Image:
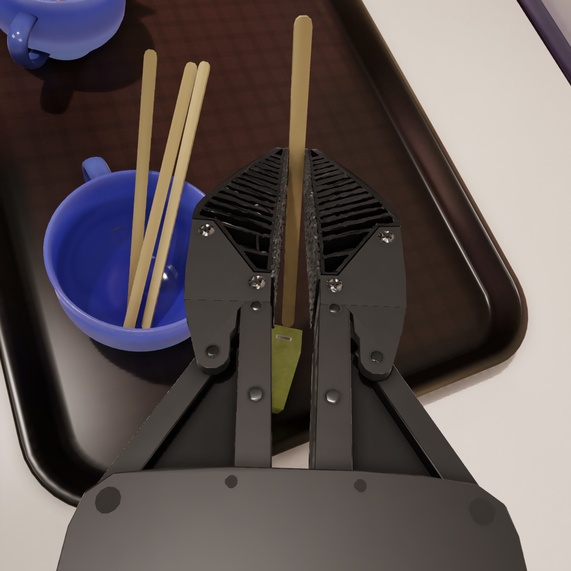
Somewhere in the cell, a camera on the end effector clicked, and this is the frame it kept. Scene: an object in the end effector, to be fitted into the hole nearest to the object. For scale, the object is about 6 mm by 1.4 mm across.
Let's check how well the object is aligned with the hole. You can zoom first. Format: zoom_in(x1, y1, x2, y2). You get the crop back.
zoom_in(240, 270, 340, 370)
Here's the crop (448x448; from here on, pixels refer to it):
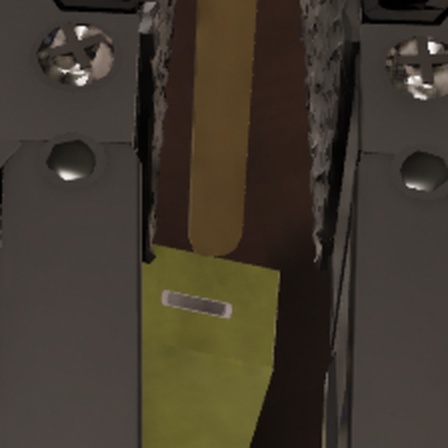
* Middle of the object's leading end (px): (214, 252)
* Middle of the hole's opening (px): (196, 304)
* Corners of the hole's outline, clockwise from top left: (167, 291), (226, 304), (225, 316), (166, 304)
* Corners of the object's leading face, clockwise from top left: (190, 249), (235, 245), (237, 254), (192, 258)
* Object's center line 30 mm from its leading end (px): (224, 50)
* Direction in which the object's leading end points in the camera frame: [-0.03, 0.73, 0.68]
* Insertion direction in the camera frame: [-0.21, 0.80, 0.56]
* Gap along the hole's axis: 8 mm
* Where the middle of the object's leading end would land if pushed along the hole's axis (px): (199, 306)
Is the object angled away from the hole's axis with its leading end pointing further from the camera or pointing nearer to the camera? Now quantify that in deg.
Further, 9.7°
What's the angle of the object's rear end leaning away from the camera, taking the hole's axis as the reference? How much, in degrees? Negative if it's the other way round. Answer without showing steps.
-9.7
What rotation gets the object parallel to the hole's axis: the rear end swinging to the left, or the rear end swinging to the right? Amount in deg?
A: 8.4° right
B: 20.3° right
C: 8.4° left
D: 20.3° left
A
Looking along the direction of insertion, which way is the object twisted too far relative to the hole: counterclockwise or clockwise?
counterclockwise
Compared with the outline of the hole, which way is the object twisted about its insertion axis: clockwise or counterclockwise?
It's twisted counterclockwise.
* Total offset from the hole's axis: 0 mm
